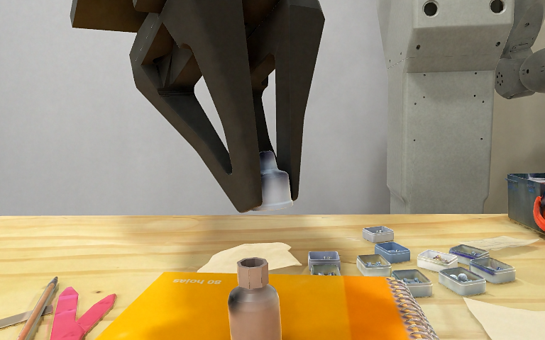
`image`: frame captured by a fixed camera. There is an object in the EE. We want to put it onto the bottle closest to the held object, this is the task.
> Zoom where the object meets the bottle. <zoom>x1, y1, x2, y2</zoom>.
<zoom>210, 120, 380, 290</zoom>
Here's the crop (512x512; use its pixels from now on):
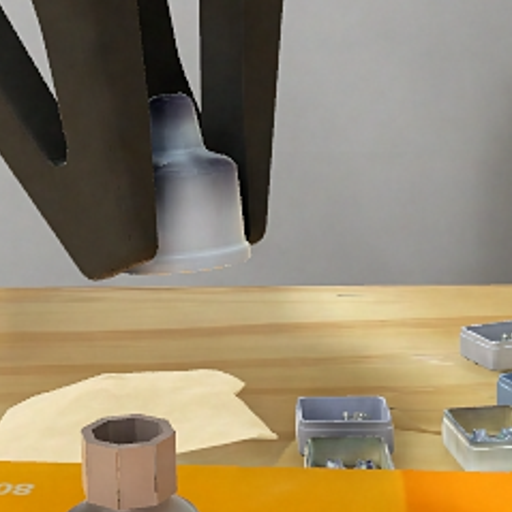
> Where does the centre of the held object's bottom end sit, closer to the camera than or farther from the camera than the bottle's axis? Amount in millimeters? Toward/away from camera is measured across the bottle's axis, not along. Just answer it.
2.4 mm closer
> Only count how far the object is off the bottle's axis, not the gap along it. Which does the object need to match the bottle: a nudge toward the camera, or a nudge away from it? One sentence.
It needs a nudge away from the camera.
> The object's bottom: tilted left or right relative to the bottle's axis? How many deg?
5 degrees right
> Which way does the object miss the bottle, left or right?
right
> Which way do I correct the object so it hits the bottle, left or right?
left
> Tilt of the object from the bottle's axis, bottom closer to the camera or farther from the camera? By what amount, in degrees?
6 degrees closer
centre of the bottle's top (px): (127, 430)
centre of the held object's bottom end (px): (185, 264)
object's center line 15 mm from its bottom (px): (173, 149)
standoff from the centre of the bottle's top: 23.0 mm
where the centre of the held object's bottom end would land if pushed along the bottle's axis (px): (190, 435)
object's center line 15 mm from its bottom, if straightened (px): (182, 149)
